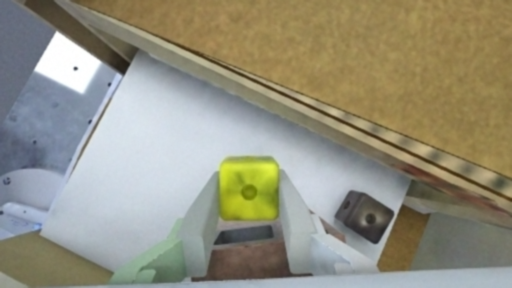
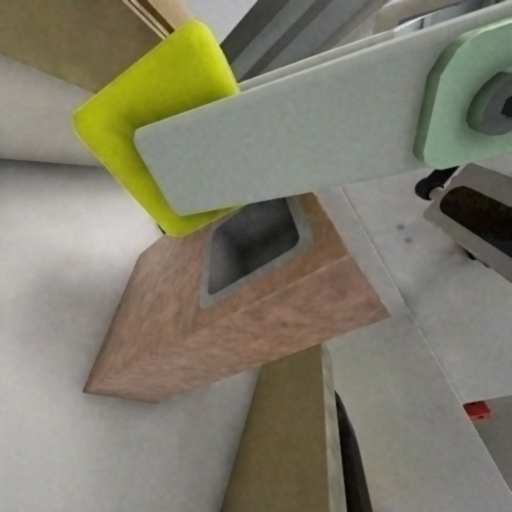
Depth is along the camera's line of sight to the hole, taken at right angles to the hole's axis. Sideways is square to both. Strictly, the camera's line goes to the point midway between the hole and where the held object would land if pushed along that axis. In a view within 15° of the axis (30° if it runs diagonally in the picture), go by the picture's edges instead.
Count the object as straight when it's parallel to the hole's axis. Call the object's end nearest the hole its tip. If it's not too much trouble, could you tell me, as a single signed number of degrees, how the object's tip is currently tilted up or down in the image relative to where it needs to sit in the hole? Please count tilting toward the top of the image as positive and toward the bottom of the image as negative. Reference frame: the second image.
-12.8°
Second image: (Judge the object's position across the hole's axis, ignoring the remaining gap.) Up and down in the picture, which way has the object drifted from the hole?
Up
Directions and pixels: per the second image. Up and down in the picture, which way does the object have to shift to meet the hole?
Down
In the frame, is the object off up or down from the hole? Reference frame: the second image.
up
